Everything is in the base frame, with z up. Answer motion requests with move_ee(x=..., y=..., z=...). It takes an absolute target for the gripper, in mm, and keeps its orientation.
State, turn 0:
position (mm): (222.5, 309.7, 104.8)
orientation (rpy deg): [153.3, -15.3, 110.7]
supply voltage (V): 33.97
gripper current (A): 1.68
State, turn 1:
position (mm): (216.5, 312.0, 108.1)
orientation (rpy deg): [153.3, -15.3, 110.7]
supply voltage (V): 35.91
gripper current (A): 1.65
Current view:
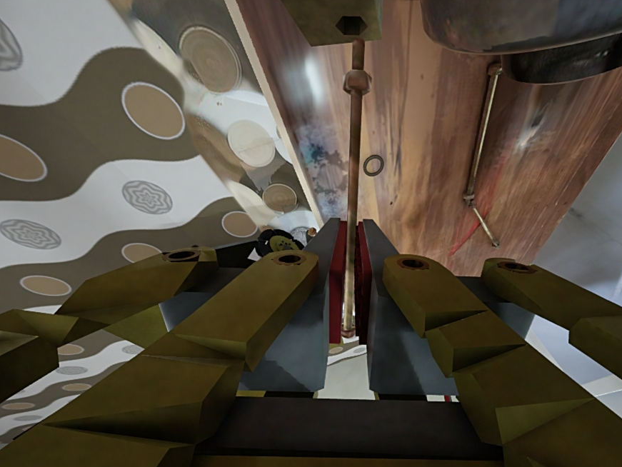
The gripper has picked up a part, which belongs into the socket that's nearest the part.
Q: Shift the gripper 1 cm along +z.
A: move_ee(x=216.5, y=312.0, z=118.1)
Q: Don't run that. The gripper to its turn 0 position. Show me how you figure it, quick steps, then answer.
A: Now at (216.5, 312.0, 108.1)
Move by (6.0, -2.3, -3.3)
x: 216.5 + 6.0 = 222.5
y: 312.0 - 2.3 = 309.7
z: 108.1 - 3.3 = 104.8
=> move_ee(x=222.5, y=309.7, z=104.8)
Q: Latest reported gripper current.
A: 1.65 A
